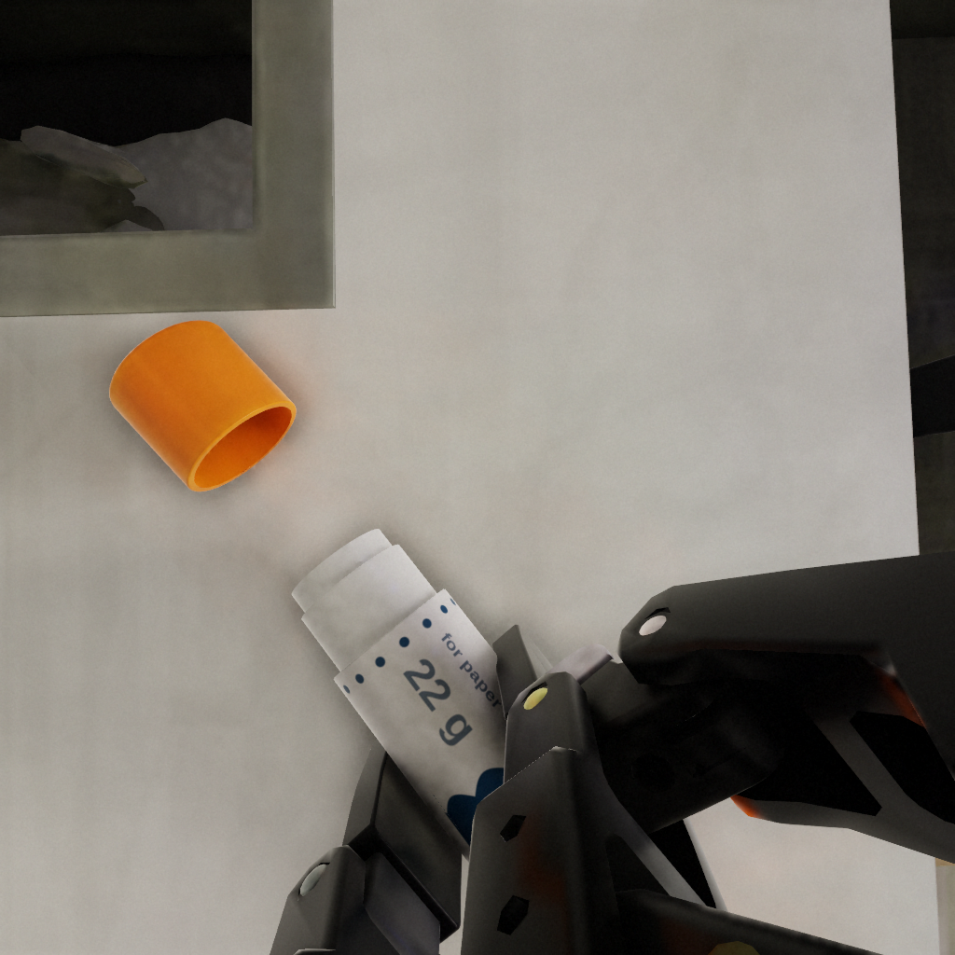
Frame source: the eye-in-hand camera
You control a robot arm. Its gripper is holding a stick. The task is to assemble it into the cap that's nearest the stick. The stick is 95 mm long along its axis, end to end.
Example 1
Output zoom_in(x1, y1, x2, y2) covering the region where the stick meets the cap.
zoom_in(70, 375, 650, 955)
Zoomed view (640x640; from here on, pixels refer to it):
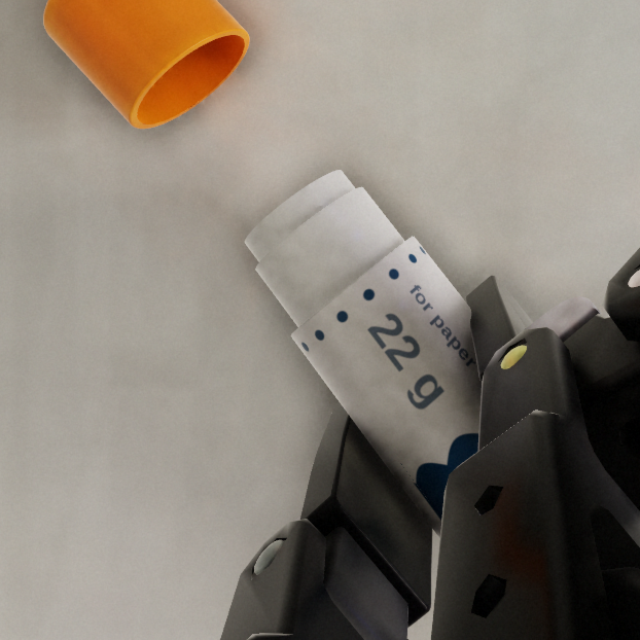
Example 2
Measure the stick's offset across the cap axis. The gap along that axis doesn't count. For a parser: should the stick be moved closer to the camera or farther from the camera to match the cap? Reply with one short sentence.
It should be moved farther from the camera.
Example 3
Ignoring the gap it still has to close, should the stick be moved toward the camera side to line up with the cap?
No
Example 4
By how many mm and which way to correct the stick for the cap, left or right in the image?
2 mm right
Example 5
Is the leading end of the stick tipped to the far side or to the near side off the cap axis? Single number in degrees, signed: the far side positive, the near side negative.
4
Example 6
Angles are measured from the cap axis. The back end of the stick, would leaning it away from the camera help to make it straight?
Yes
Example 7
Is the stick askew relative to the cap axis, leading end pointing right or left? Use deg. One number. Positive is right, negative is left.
5
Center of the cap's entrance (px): (193, 80)
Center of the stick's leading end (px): (294, 206)
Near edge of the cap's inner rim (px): (177, 62)
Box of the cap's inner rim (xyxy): [137, 35, 244, 124]
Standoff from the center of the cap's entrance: 32 mm
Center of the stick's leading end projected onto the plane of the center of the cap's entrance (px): (179, 82)
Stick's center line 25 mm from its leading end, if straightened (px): (388, 306)
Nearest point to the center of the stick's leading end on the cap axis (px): (305, 199)
